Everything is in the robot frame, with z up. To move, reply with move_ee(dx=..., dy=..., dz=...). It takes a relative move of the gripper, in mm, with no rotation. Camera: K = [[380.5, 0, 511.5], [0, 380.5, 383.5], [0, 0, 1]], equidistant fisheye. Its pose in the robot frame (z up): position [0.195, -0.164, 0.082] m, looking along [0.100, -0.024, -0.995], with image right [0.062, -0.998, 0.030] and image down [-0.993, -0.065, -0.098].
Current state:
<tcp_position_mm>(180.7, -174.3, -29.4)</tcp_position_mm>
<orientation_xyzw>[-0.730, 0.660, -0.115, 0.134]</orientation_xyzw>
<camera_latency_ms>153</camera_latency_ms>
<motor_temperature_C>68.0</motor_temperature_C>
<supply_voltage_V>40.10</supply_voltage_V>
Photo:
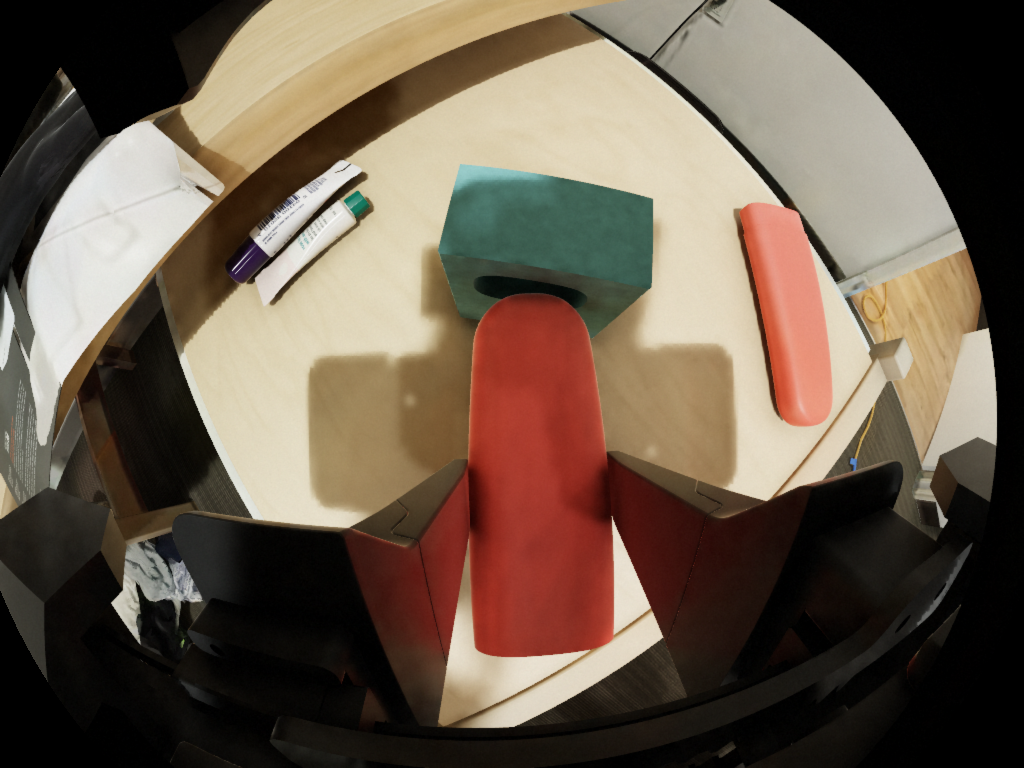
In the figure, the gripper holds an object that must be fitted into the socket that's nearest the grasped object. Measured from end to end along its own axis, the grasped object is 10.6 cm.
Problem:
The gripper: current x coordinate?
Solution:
180.7 mm
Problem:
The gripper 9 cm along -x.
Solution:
move_ee(dx=-90.0, dy=0.0, dz=0.0)
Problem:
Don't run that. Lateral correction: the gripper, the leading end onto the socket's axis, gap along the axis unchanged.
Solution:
move_ee(dx=0.0, dy=-0.1, dz=-2.2)
